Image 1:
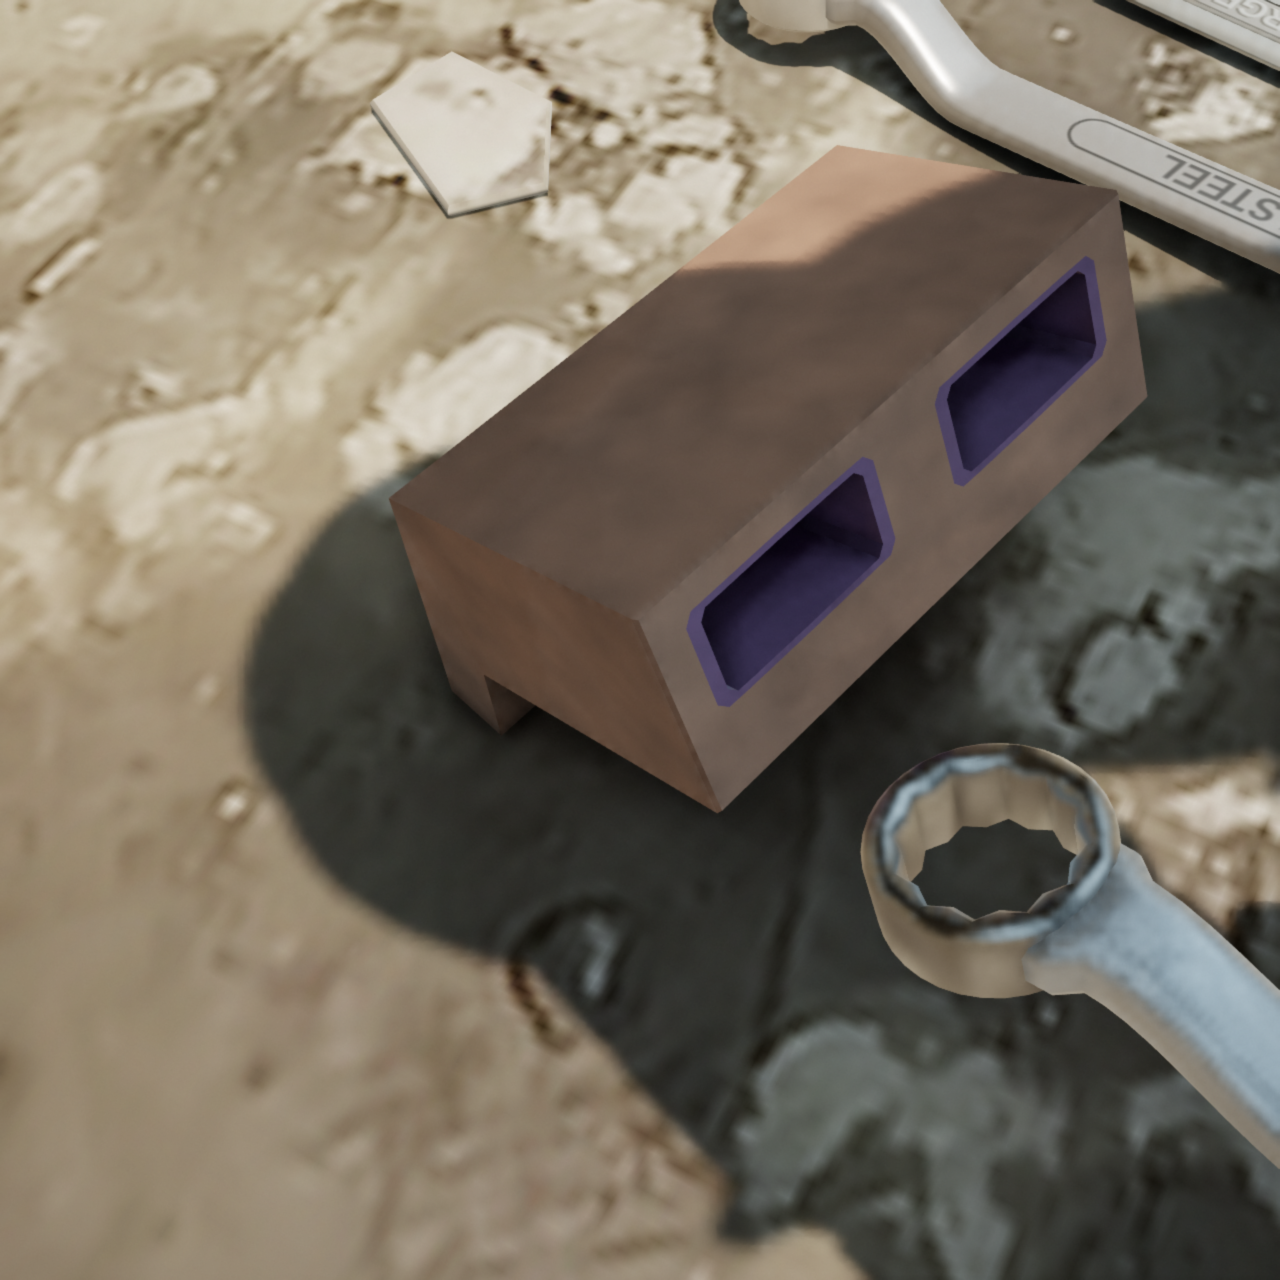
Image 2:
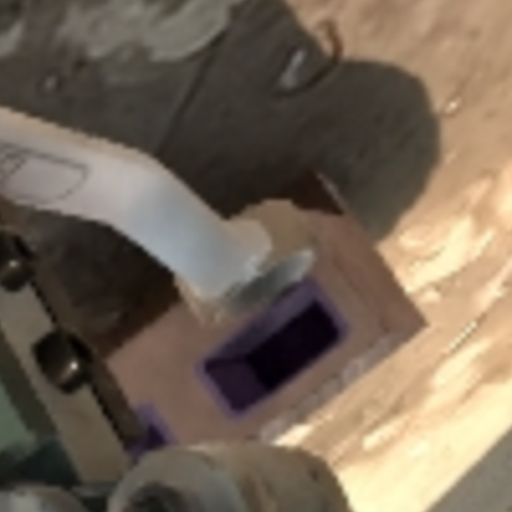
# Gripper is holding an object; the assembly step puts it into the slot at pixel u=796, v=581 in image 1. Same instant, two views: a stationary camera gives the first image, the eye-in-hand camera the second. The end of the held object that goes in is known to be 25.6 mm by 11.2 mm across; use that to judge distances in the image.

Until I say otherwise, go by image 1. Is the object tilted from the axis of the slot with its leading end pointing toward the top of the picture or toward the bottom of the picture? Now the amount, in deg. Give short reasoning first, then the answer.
Leading end at (895, 811)
30 mm back along its center line: (1138, 949)
If it were straight, that would be at (1135, 939)
The difference has a component of 9.0 px toward the bottom of the picture
At about 10.52 px/mm, that's 9.0 / 10.52 = 0.9 mm
Its back end leans asin(0.9 / 30) = 2° that way, so its leading end points toward the top of the picture
=> Up, 2°

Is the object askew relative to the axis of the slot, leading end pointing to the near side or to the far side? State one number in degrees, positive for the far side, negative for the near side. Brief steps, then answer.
If it were straight, the object would be seen about 57° from end-on
It's seen about 61° from end-on
Its back end leans 61 - 57 = 4° to the far side, so its leading end points to the near side
=> -4

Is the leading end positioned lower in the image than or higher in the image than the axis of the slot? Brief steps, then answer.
Leading end at (895, 811), slot at (796, 581)
Gap along the axis ≈ 26.6 mm
Pushed straight in, it lands at (726, 721)
Its miss has a component of 156.1 px toward the bottom of the picture
Scale that way ≈ 8.44 px/mm
Offset = 156.1 / 8.44 = 18.5 mm
=> Lower
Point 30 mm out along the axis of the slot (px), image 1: (998, 667)
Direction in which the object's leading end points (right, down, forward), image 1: [-0.67, -0.37, 0.64]
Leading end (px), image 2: (270, 266)
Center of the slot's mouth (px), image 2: (271, 350)
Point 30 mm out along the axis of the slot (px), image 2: (228, 357)
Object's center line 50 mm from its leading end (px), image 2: (169, 247)
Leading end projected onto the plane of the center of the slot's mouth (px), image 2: (305, 267)

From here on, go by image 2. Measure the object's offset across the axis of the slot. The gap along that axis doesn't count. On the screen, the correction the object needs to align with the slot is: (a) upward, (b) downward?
(b) downward

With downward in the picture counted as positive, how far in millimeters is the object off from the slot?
-16.9 mm
